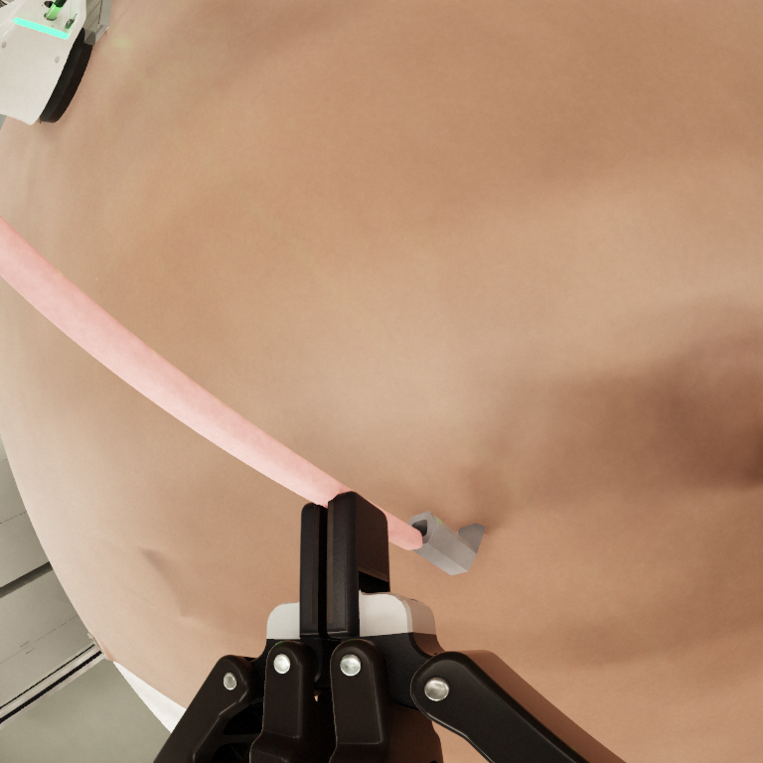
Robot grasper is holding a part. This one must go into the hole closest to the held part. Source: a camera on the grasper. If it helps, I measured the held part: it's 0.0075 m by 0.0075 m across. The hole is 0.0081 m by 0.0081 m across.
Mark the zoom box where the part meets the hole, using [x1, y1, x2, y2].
[360, 480, 460, 580]
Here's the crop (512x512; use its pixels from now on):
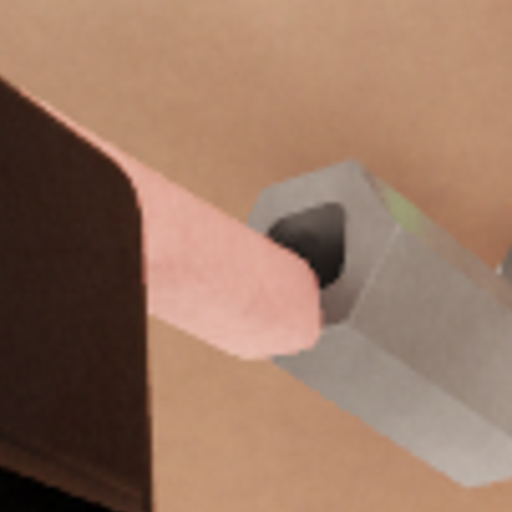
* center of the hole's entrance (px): (303, 252)
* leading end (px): (284, 315)
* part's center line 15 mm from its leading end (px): (205, 273)
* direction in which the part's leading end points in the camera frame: [0.45, 0.54, 0.71]
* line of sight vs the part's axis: 25°
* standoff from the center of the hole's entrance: 1 mm
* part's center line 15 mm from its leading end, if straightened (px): (167, 232)
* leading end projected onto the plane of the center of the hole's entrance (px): (294, 322)
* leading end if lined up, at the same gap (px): (294, 245)
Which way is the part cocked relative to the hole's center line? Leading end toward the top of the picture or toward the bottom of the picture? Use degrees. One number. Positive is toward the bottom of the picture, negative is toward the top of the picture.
-3
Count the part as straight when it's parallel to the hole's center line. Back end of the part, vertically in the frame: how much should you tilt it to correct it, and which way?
3°, up
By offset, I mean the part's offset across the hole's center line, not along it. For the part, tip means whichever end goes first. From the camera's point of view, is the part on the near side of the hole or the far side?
The near side.
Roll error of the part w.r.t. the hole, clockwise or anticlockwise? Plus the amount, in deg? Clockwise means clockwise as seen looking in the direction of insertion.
anticlockwise, 1°
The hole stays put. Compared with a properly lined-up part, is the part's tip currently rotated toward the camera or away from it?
The tip is rotated 19° away from the camera.
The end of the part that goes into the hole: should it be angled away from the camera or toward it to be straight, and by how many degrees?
Toward the camera, 19°
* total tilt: 20°
